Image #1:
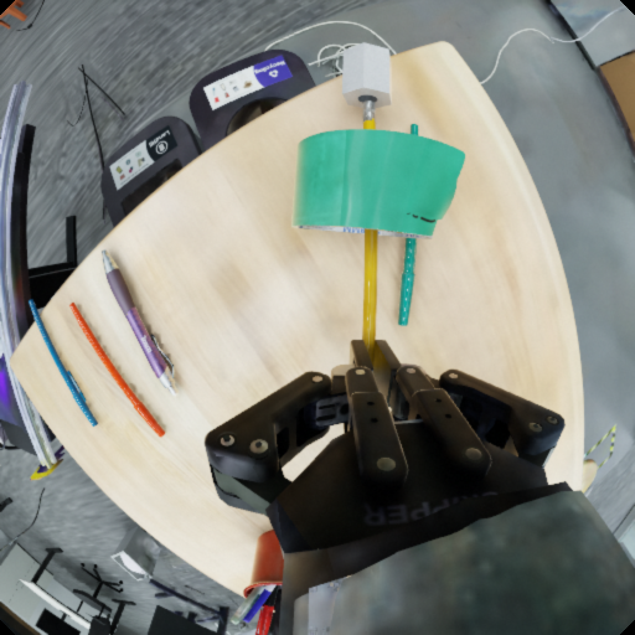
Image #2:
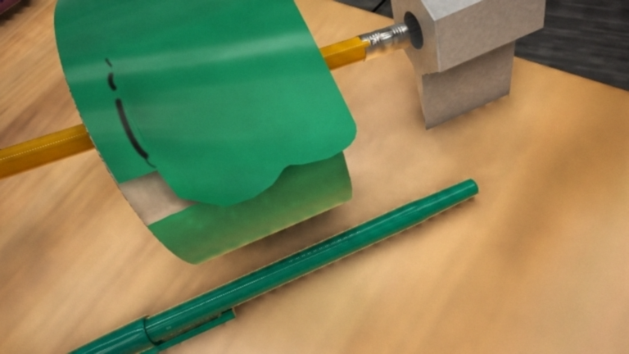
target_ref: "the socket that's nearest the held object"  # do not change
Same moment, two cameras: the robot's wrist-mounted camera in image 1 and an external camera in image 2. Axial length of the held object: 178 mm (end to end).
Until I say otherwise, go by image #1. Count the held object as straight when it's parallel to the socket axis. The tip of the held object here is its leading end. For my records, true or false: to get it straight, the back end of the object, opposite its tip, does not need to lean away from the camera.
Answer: False
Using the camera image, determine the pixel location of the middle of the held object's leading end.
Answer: (368, 103)
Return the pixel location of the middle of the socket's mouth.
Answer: (367, 99)
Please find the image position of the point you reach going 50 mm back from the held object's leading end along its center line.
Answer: (371, 174)
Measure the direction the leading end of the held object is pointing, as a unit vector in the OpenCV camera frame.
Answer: [0.02, -0.99, -0.11]
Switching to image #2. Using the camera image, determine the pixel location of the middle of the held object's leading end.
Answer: (403, 35)
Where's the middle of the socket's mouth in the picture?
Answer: (413, 30)
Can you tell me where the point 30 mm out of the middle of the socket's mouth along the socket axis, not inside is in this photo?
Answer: (325, 68)
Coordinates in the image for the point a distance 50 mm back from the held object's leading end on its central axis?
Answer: (251, 84)
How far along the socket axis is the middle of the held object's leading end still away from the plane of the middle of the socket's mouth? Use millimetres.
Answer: 3.6 mm
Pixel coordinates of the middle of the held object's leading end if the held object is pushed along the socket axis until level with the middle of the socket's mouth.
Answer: (414, 30)
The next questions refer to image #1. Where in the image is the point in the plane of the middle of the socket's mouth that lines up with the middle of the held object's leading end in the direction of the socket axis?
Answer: (368, 99)
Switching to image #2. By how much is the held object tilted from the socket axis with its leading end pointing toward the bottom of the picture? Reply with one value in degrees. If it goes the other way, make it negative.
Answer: 5
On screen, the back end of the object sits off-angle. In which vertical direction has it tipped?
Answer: Up
